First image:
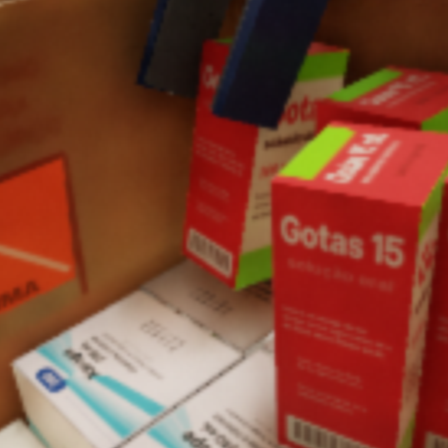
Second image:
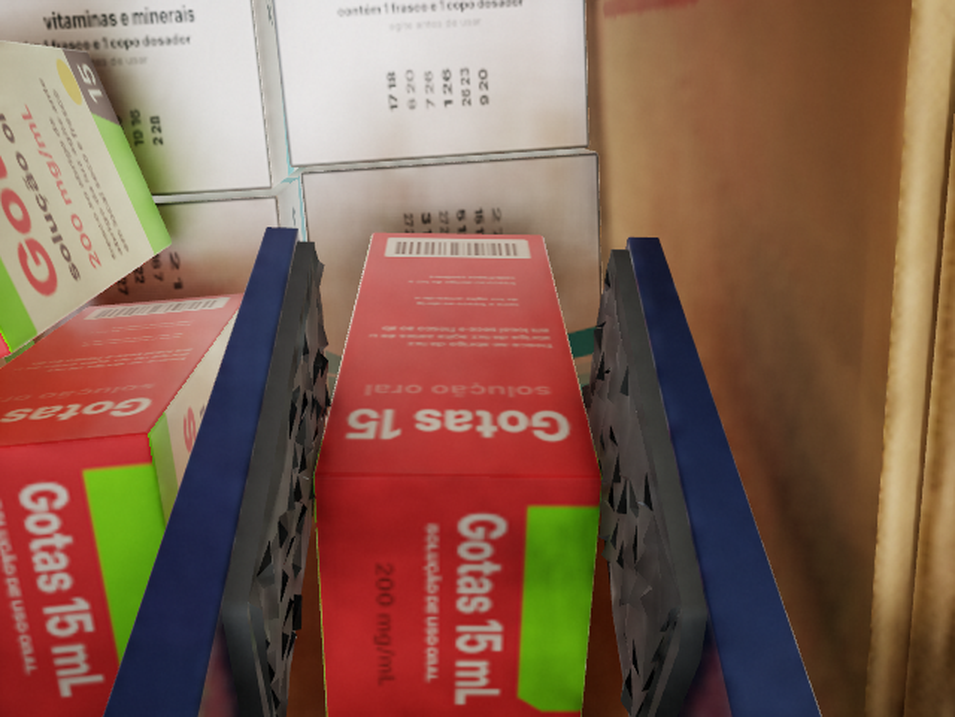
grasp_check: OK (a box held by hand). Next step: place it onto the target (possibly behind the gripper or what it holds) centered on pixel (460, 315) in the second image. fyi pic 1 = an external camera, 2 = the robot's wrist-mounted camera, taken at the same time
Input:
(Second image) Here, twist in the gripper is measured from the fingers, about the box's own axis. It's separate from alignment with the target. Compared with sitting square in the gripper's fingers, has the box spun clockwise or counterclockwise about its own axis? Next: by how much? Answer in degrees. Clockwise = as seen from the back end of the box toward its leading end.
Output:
1° counterclockwise
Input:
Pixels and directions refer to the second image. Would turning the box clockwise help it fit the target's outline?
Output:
No.
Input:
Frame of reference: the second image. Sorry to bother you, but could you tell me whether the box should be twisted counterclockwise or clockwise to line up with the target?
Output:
Counterclockwise
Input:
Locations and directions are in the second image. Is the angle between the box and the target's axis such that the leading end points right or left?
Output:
right
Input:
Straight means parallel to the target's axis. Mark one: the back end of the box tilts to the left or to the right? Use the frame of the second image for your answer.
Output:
left
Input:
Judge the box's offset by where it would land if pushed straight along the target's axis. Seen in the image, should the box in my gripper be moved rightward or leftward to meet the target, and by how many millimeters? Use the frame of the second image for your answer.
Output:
Rightward, 1.5 mm
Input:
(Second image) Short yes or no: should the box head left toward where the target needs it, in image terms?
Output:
No
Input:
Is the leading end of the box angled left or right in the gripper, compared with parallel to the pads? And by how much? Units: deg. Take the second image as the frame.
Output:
0°
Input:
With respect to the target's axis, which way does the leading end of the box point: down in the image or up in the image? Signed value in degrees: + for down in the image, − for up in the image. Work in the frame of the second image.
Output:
-11
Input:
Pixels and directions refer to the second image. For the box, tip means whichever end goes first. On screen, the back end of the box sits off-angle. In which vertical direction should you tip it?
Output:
Up
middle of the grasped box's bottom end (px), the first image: [242, 259]
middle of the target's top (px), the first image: [242, 281]
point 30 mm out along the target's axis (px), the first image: [239, 220]
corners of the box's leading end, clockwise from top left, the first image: [180, 253], [249, 233], [306, 266], [234, 291]
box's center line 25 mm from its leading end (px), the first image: [251, 205]
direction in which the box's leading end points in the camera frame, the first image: [-0.04, 0.90, 0.43]
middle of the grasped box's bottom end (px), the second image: [456, 326]
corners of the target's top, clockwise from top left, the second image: [298, 170], [599, 150], [607, 447], [329, 470]
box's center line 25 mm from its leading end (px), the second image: [456, 382]
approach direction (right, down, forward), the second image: [-0.08, -0.26, 0.96]
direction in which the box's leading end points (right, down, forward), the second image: [-0.02, -0.43, 0.90]
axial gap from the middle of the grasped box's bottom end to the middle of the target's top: 11.9 mm
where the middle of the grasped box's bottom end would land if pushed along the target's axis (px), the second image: [453, 313]
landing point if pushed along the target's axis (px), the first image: [244, 283]
